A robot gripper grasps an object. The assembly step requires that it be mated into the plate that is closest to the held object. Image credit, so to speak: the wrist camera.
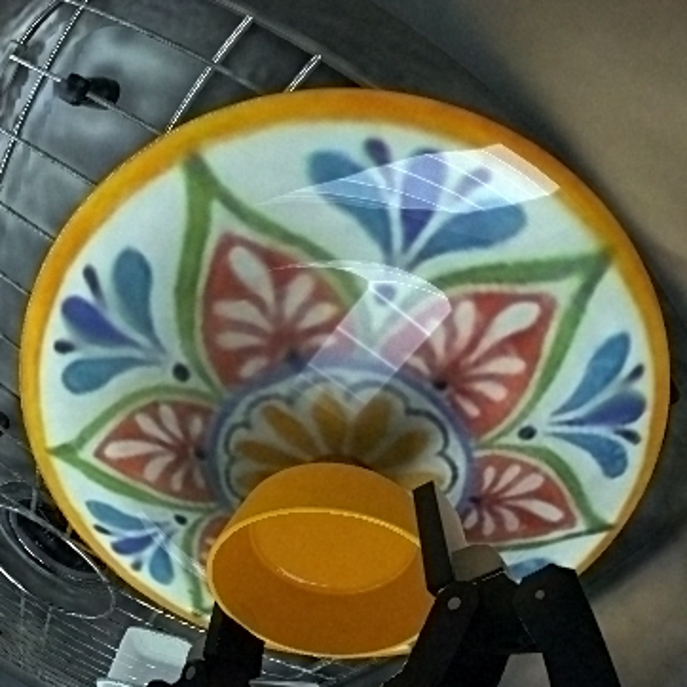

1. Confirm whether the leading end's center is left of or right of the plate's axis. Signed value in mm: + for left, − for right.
-0.2
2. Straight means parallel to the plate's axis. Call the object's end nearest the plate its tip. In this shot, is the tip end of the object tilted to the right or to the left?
It's tilted to the right.
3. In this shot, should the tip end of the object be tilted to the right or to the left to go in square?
It should be tilted to the left.
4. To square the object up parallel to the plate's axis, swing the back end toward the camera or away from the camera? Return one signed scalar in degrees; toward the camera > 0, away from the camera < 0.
-3
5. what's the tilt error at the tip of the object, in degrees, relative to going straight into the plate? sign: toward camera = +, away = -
-3°
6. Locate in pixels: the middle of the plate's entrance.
(334, 507)
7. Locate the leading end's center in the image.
(333, 535)
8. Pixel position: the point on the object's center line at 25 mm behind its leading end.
(326, 590)
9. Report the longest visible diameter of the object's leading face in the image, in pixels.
182 px
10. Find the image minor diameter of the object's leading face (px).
130 px
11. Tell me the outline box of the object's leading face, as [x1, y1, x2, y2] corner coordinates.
[243, 459, 425, 591]
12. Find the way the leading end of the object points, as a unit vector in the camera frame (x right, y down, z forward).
[0.04, -0.49, 0.87]
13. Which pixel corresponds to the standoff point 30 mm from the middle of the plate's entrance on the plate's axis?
(330, 570)
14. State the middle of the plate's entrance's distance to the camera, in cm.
16.3 cm
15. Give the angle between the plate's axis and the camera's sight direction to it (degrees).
44°
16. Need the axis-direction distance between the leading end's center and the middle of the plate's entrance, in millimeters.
14.4 mm
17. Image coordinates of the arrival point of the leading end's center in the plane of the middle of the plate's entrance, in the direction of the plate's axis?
(335, 507)
